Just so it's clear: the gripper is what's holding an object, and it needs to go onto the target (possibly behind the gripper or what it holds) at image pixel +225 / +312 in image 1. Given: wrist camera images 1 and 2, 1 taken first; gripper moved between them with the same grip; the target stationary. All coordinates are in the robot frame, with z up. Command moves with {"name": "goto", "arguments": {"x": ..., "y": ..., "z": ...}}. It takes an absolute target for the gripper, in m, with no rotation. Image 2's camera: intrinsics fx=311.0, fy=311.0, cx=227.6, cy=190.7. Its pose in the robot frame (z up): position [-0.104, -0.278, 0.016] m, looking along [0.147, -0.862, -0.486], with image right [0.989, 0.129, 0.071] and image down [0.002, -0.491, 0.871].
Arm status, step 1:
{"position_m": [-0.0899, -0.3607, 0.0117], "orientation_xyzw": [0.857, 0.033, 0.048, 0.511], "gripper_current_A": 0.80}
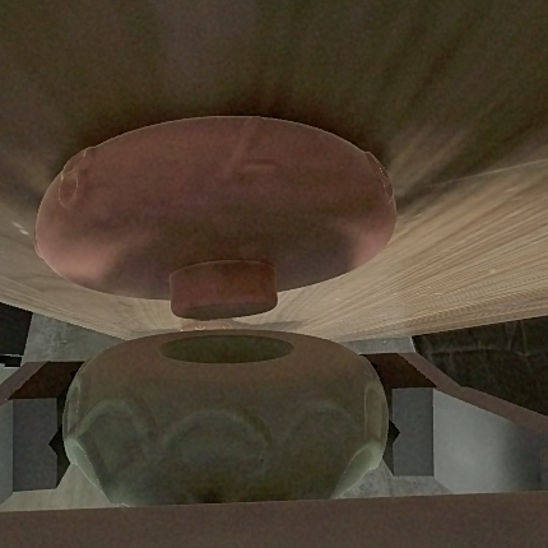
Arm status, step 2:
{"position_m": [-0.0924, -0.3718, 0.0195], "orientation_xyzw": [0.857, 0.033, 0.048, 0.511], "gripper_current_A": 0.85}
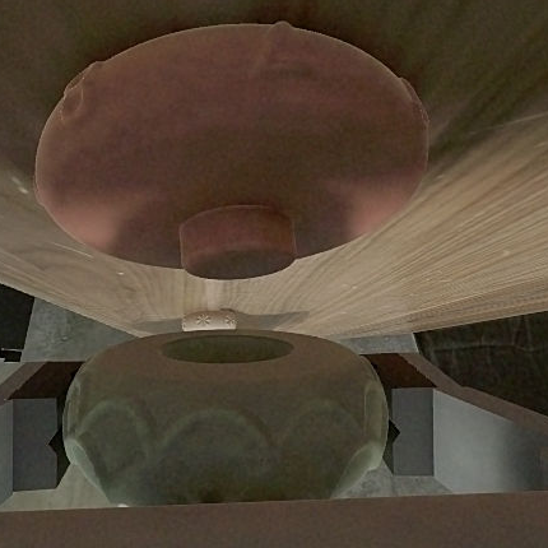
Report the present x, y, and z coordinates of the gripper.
[-0.0924, -0.3718, 0.0195]

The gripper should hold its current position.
{"name": "goto", "arguments": {"x": -0.0924, "y": -0.3718, "z": 0.0195}}

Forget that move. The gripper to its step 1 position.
{"name": "goto", "arguments": {"x": -0.0899, "y": -0.3607, "z": 0.0117}}
